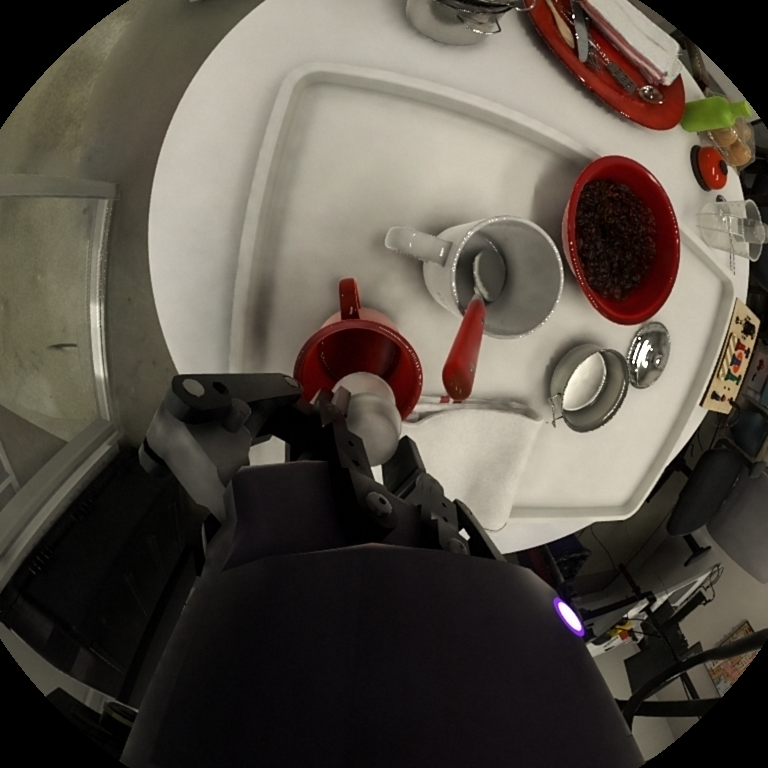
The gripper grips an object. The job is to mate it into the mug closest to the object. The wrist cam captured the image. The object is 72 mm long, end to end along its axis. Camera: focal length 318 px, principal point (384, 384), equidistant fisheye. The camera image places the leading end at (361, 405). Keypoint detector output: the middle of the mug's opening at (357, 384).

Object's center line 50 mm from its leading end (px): (366, 428)
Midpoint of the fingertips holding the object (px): (367, 425)
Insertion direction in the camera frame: [-0.05, -0.40, 0.91]
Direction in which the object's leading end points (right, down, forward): [-0.11, -0.18, 0.98]
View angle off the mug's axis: 24°
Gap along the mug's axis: 10 mm
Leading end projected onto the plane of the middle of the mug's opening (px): (362, 398)
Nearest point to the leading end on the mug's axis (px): (357, 390)
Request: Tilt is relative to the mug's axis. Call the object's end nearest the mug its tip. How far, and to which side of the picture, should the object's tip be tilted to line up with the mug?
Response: 3° to the right
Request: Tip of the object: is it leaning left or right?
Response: Left.
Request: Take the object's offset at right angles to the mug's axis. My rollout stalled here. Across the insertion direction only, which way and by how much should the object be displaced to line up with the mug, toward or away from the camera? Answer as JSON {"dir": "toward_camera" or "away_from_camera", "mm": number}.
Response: {"dir": "toward_camera", "mm": 11}
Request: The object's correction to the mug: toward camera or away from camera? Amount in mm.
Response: Toward camera, 11 mm.
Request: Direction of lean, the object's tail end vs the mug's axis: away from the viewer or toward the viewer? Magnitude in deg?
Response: Toward, 13°
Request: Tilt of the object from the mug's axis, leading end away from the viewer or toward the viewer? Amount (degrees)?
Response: Away, 13°
